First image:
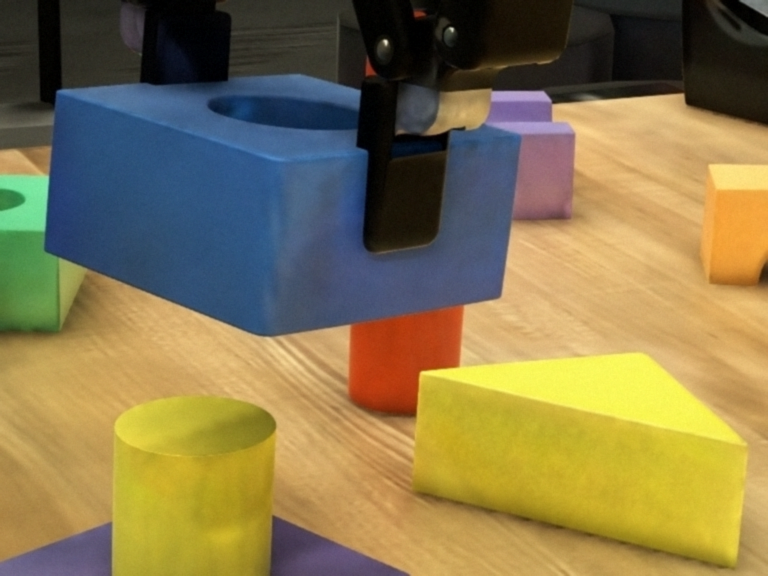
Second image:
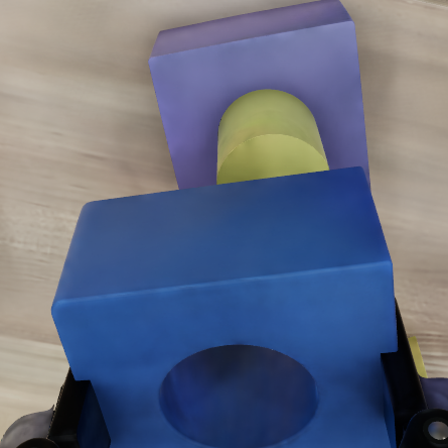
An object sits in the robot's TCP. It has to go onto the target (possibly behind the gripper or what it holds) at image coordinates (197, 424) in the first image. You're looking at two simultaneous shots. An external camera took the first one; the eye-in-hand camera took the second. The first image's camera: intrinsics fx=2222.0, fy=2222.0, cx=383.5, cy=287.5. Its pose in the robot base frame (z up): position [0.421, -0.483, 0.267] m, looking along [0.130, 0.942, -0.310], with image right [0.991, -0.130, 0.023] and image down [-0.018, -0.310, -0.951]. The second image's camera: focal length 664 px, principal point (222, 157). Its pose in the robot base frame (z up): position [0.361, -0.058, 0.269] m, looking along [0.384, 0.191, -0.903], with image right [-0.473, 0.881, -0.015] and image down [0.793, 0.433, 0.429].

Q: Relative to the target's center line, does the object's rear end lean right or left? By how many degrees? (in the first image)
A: Right, 5 degrees
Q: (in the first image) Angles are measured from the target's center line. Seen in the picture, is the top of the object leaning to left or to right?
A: right
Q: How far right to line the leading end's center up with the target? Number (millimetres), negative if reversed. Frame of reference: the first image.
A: -18.1
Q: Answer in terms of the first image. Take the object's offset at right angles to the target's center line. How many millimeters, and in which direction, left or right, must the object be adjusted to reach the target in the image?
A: 18.1 mm, left
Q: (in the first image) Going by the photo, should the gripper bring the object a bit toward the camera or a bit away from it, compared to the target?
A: A bit away from the camera, 2.4 mm.
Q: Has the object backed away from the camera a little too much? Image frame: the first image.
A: No
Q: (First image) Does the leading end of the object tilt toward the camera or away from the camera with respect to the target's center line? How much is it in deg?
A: Toward, 3 degrees
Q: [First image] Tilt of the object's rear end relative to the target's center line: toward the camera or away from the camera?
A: Away
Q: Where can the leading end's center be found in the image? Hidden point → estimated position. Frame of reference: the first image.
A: (275, 275)
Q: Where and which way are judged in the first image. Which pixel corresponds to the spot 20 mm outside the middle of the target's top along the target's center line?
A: (196, 343)
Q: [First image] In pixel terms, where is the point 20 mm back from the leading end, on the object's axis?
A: (284, 189)
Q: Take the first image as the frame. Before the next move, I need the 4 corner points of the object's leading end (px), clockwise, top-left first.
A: (40, 251), (284, 222), (509, 298), (264, 340)
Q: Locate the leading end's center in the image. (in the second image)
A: (238, 292)
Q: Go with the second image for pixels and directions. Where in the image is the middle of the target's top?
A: (273, 188)
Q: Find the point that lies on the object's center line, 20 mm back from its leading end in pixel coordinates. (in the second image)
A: (239, 344)
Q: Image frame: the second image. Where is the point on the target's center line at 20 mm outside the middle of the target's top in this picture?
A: (277, 219)
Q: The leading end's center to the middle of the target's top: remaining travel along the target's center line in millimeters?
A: 37.4 mm
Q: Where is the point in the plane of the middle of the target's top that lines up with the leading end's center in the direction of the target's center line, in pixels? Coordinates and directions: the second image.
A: (238, 224)
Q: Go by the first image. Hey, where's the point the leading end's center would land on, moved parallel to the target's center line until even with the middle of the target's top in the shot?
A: (274, 427)
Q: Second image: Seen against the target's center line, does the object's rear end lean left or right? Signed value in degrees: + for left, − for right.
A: 1
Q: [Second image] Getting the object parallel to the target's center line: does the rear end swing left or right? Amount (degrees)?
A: Right, 1 degree
